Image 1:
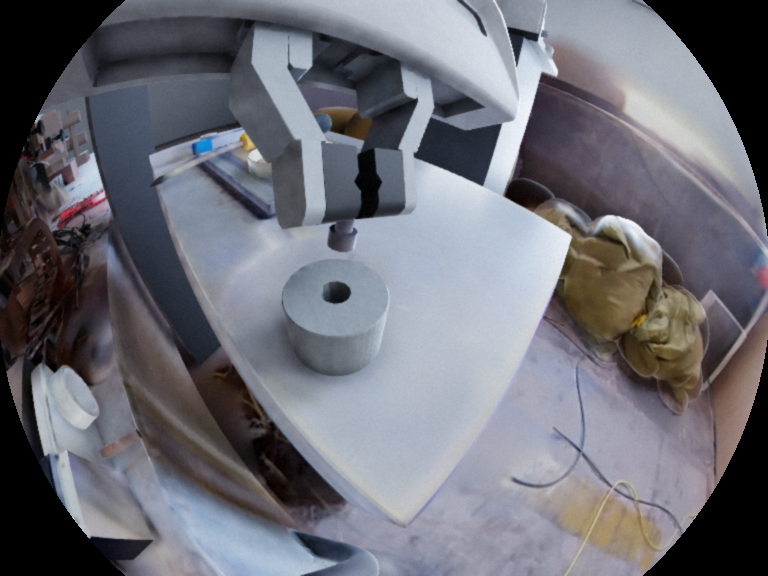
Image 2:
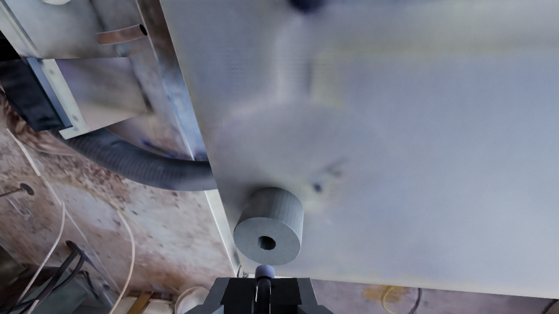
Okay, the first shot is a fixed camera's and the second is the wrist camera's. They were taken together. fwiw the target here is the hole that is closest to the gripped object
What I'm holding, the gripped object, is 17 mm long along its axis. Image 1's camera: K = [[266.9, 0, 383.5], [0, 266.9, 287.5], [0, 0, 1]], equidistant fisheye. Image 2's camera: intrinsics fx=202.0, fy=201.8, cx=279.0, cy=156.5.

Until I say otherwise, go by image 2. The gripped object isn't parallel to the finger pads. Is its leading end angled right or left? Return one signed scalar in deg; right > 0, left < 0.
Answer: 0
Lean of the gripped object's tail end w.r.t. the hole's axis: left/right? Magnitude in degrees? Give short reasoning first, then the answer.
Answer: Leading end at [265, 270]
10 mm back along its center line: [263, 296]
If it were straight, that would be at [259, 296]
The difference has a component of 4.3 px right
At about 2.7 px/mm, that's 4.3 / 2.7 = 1.6 mm
Its tail end leans asin(1.6 / 10) = 9° that way, so its leading end points left
Answer: 9 deg right
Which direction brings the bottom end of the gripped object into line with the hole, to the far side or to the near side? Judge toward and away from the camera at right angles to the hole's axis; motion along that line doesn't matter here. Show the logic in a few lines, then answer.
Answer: Image 2: leading end at [265, 270], hole at [266, 243]
Image 1: leading end at [340, 245], hole at [335, 292]
Let g be the gap along the axis, d the offset away from image 2's camera, and s the offset to the right in image 2
s ≈ 2.6 mm
In image 2 it looks 10.3 mm out along the axis: 0.78 g + 0.62 d - 0.01 s = 10.3
In image 1 it looks 13.3 mm out along the axis: 0.7 g - 0.66 d + 0.27 s = 13.3
Solving: g = 15.4 mm, d = -2.7 mm
Answer: far side
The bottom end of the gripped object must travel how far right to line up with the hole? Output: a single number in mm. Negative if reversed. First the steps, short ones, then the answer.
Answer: Leading end at [265, 270], hole at [266, 243]
Gap along the axis ≈ 15.4 mm
Pushed straight in, it lands at [272, 240]
Its miss has a component of 5.3 px right
Scale that way ≈ 2.06 px/mm
Offset = 5.3 / 2.06 = 2.6 mm
Answer: -2.6
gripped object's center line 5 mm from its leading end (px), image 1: [343, 229]
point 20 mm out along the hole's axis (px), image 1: [336, 238]
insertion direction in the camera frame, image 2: [0.16, -0.45, 0.88]
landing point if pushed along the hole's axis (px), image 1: [339, 284]
